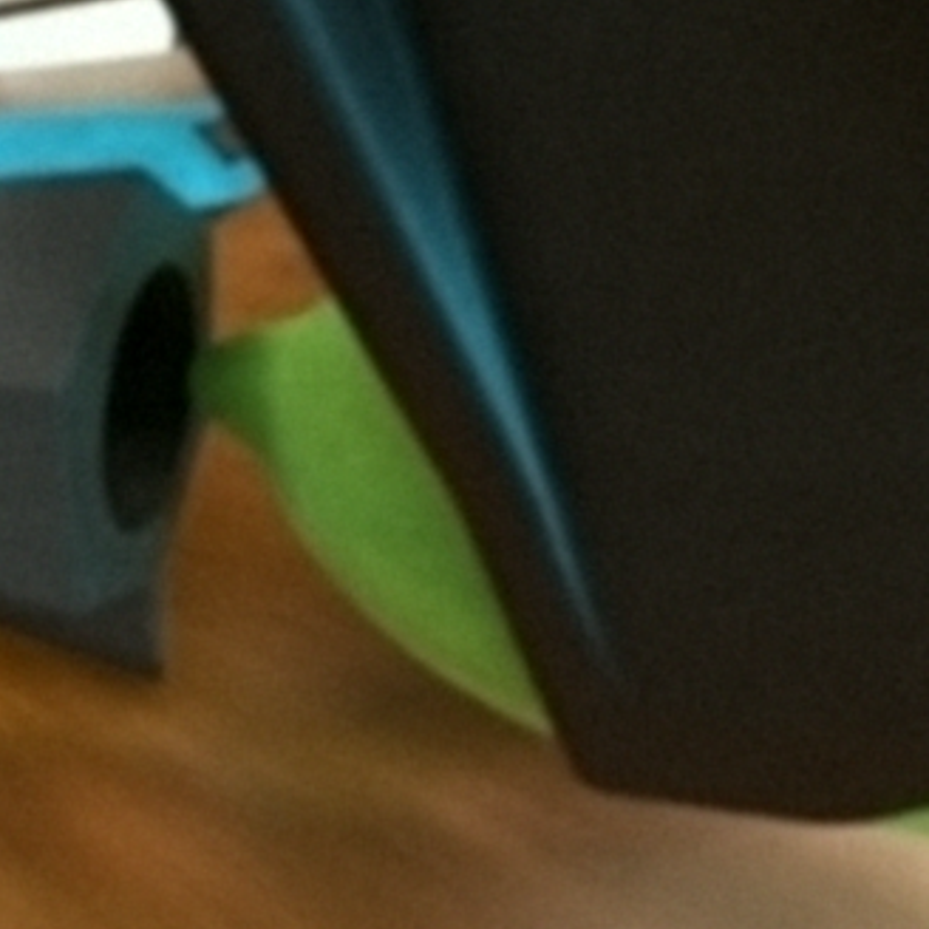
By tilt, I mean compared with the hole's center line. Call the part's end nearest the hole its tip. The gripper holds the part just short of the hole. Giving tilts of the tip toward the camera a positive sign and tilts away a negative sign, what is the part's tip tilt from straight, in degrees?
+6°
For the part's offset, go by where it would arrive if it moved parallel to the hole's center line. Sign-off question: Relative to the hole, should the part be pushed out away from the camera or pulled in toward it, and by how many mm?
In toward the camera, 5.2 mm
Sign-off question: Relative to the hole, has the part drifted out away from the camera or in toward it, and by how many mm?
Out away from the camera, 5.2 mm
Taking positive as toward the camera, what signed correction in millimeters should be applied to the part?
+5.2 mm
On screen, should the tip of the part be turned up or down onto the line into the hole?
down
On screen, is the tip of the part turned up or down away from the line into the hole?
up
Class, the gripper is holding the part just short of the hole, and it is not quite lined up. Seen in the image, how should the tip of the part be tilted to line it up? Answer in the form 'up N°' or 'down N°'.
down 7°
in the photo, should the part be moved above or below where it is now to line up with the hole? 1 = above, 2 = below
2
